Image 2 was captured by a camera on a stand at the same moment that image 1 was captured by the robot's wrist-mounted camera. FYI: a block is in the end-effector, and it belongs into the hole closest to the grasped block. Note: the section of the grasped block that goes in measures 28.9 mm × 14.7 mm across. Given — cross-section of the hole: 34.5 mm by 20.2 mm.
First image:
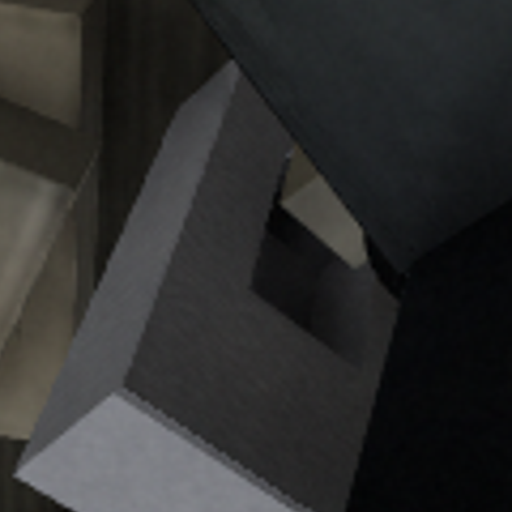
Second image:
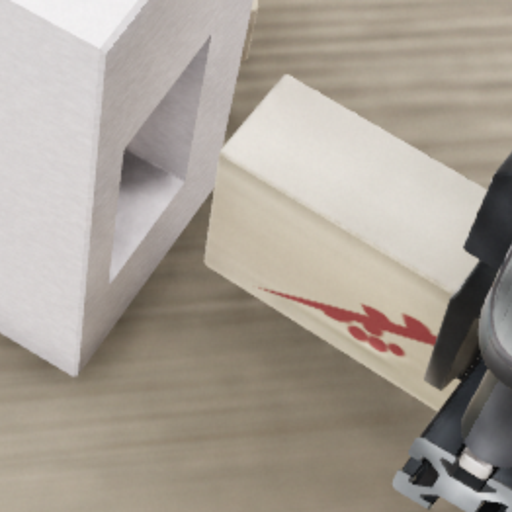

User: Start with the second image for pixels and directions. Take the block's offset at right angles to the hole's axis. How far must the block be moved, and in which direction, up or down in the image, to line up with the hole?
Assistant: 5 mm down
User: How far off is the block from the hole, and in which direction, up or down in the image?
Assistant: 5 mm up
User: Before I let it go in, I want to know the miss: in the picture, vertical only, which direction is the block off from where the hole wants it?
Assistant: Up
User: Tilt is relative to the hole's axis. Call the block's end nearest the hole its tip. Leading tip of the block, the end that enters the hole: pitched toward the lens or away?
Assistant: Away
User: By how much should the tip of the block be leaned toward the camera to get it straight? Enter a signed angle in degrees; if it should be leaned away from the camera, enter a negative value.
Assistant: 3°
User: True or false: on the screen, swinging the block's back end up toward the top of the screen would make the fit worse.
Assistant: False
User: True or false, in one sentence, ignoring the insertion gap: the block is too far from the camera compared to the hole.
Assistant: True, it is too far from the camera.
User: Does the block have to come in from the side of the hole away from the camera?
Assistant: Yes
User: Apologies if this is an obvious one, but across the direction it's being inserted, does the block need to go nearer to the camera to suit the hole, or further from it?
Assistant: nearer
